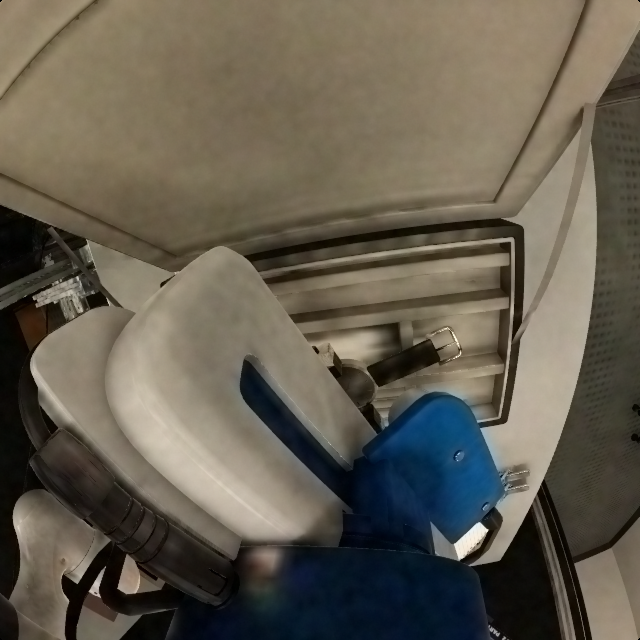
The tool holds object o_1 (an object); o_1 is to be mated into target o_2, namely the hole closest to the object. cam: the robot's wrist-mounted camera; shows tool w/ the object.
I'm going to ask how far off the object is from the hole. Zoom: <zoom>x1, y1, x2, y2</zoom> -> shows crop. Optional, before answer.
<zoom>270, 260, 460, 450</zoom>
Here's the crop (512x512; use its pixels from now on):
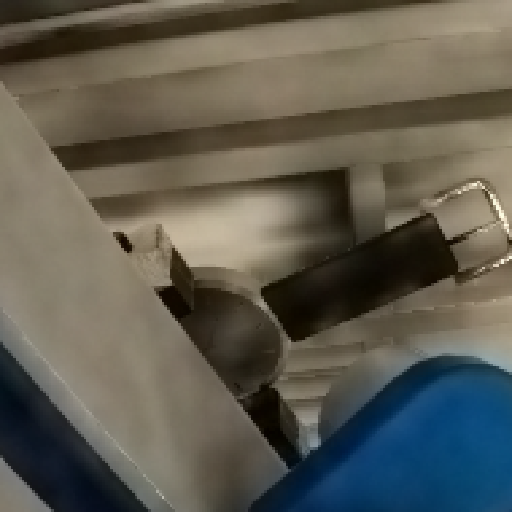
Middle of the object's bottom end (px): (213, 326)
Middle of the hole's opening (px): (222, 261)
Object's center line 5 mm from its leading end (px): (210, 339)
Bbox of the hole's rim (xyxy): [75, 168, 361, 340]
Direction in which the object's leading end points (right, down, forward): [0.19, -0.43, 0.88]
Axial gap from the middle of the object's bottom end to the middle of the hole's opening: 0.0313 m
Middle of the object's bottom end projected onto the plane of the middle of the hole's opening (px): (221, 254)
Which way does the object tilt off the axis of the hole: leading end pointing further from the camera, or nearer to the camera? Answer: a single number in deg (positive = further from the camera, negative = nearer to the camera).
-1.1
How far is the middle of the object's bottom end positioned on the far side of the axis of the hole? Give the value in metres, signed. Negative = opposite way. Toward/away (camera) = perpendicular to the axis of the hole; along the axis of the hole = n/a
-0.0022
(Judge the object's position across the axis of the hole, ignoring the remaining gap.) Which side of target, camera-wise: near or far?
Near.
